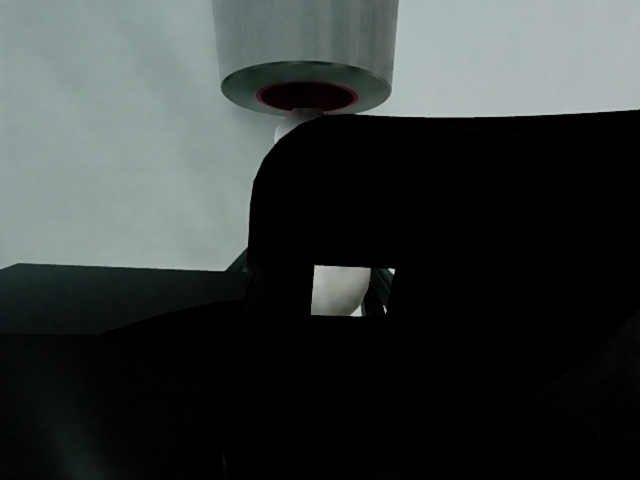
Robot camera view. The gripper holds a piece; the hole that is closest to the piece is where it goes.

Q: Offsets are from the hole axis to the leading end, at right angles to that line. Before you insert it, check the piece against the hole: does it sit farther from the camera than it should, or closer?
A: Closer
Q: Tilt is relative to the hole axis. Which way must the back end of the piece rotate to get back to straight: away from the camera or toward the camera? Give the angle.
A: Toward the camera, 14°
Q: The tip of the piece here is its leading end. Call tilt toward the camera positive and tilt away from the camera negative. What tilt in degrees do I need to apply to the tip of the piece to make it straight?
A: -14°
